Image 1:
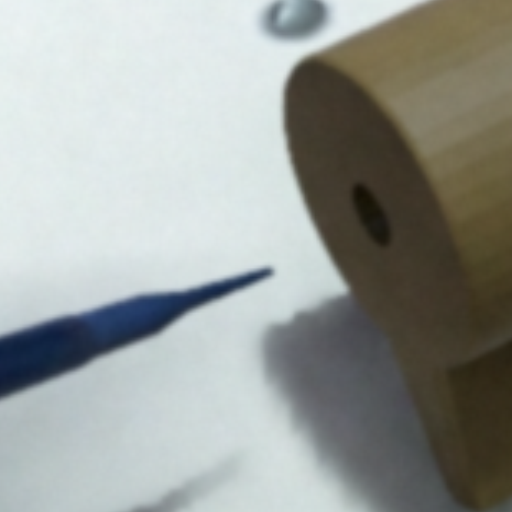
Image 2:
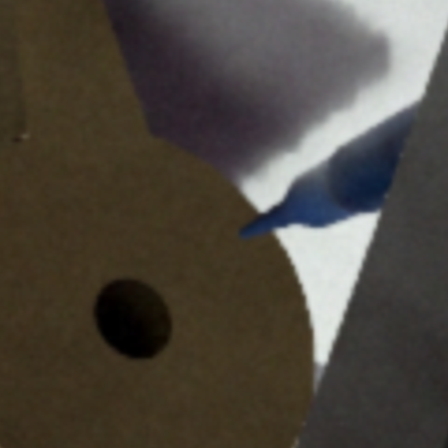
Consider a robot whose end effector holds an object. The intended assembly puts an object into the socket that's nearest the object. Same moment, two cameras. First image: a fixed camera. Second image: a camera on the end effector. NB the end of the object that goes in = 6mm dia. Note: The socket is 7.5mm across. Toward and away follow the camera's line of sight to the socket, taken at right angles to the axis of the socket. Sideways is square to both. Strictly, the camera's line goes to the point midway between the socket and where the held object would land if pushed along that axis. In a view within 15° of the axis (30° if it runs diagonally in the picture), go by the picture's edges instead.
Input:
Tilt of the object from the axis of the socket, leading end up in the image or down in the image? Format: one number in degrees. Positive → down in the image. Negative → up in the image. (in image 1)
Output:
5
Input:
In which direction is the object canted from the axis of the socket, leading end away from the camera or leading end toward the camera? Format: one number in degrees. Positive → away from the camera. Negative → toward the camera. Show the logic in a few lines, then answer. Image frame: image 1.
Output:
If it were straight, the object would be seen about 73° from end-on
It's seen about 56° from end-on
Its back end leans 73 - 56 = 17° toward the camera, so its leading end points away from the camera
So: 17
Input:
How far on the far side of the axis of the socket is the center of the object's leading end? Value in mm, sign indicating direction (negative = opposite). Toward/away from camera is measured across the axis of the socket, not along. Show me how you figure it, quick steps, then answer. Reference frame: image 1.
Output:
Image 1: leading end at [270, 271], socket at [371, 215]
Image 2: leading end at [244, 233], socket at [133, 318]
Let g be the gap along the axis, d the offset away from image 1's camera, and s the offset downward in image 1
s ≈ 0.7 mm
In image 1 it looks 12.5 mm out along the axis: 0.94 g + 0.35 d = 12.5
In image 2 it looks 11.9 mm out along the axis: 0.58 g + 0.81 d + 0.06 s = 11.9
Solving: g = 10.7 mm, d = 7.0 mm
So: 7.0
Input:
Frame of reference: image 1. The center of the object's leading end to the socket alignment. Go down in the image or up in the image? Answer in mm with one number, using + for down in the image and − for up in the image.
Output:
-0.7
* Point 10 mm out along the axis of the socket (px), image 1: [291, 254]
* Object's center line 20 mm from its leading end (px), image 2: [329, 192]
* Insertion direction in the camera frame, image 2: [-0.60, 0.39, 0.70]
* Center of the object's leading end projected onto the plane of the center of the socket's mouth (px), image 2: [183, 278]
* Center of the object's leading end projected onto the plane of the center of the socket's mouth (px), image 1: [354, 230]
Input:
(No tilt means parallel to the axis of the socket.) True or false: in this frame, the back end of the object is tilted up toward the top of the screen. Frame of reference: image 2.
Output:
False
